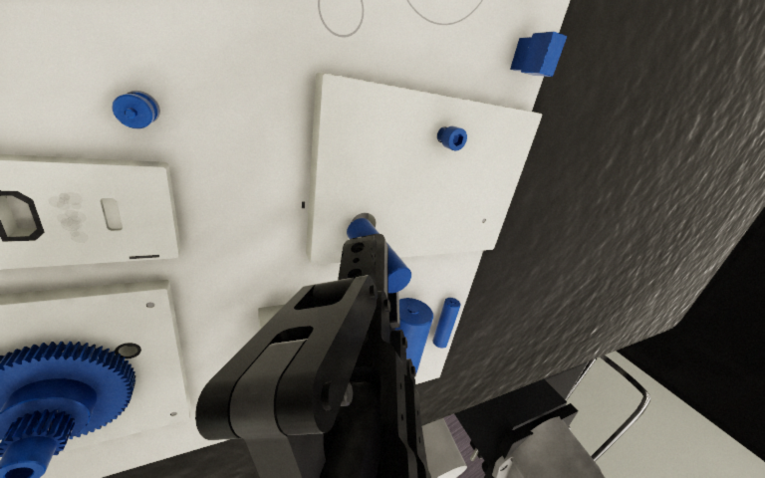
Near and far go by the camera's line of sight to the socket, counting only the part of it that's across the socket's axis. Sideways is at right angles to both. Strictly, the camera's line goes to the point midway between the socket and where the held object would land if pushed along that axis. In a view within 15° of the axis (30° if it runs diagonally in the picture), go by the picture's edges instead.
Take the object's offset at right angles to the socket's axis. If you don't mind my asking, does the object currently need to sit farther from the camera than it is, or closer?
farther
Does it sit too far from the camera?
No.
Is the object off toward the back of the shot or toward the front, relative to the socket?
Toward the front
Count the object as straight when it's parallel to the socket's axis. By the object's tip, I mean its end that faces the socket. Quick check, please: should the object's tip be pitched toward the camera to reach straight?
No
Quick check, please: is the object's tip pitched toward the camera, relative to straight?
Yes
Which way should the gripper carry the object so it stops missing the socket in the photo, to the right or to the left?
It should carry it to the right.
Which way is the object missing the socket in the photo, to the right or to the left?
It's missing it to the left.
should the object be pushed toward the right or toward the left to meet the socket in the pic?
toward the right
